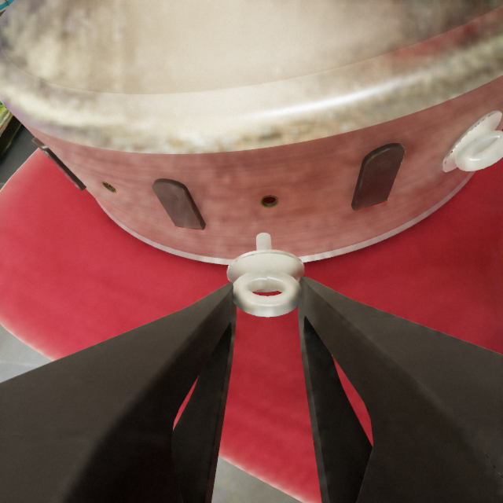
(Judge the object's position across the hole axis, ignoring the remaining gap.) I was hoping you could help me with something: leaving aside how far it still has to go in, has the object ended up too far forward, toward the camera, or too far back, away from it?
forward
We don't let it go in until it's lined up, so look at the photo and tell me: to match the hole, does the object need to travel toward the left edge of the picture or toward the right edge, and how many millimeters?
Toward the right edge, 3.0 mm
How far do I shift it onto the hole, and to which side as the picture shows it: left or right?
3.0 mm to the right
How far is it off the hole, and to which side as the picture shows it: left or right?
3.0 mm to the left
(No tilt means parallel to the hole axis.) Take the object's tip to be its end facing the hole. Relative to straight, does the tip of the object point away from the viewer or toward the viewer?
away
